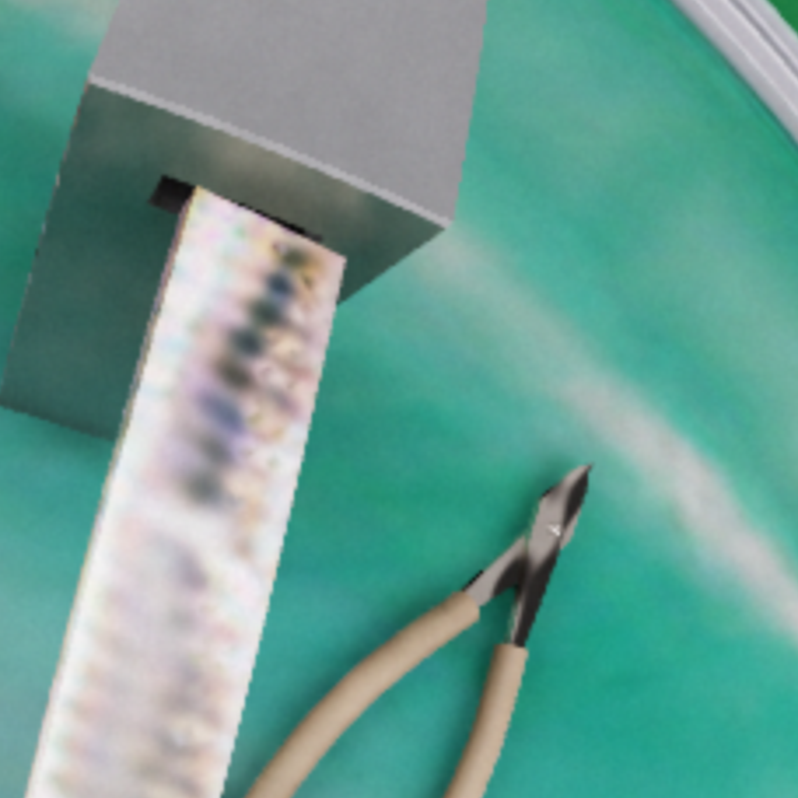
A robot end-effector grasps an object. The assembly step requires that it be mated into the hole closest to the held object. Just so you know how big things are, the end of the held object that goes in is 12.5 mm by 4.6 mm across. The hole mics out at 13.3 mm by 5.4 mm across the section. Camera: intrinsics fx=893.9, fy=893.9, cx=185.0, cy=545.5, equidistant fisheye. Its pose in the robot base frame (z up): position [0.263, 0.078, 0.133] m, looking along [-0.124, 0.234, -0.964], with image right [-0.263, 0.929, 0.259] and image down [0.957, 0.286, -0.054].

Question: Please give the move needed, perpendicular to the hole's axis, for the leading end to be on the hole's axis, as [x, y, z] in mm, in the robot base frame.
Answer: [0.0, -1.6, -3.7]

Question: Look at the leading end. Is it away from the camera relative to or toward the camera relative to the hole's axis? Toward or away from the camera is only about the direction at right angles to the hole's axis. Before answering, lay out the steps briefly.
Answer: Leading end at [264, 223], hole at [234, 219]
Gap along the axis ≈ 1.4 mm
Pushed straight in, it lands at [269, 207]
Its miss has a component of 20.5 px toward the camera
Scale that way ≈ 6.16 px/mm
Offset = 20.5 / 6.16 = 3.3 mm
So: Toward

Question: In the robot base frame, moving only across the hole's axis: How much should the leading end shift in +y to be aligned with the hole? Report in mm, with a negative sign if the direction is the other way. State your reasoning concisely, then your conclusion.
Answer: Move right ≈ -2.3 mm, along [0.00, 0.98, 0.21]
Move away from the camera ≈ 3.3 mm, along [0.00, 0.21, -0.98]
y: -2.3 × 0.98 + 3.3 × 0.21 = -1.6 mm
So: -1.6

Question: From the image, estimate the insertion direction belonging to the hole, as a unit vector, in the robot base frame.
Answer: [-1.00, 0.00, 0.00]

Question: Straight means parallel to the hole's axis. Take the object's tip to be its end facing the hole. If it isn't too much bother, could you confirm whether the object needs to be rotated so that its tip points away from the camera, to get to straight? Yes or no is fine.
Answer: Yes

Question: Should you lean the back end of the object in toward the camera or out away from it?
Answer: toward

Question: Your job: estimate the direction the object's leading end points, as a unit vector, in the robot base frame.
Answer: [-1.00, -0.03, 0.07]

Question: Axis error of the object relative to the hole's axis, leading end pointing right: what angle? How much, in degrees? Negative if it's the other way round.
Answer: -1

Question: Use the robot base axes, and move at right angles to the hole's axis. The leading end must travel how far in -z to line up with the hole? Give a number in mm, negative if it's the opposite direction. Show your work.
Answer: Move right ≈ -2.3 mm, along [0.00, 0.98, 0.21]
Move away from the camera ≈ 3.3 mm, along [0.00, 0.21, -0.98]
z: -2.3 × 0.21 + 3.3 × -0.98 = -3.7 mm
So: +3.7
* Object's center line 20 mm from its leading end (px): [197, 480]
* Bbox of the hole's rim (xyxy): [146, 174, 325, 261]
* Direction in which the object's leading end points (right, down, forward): [0.25, -0.97, 0.05]
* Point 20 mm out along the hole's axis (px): [165, 457]
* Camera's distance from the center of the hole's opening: 7.1 cm
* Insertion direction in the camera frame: [0.26, -0.96, 0.12]
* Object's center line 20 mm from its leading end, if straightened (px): [194, 476]
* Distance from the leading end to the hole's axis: 4.0 mm
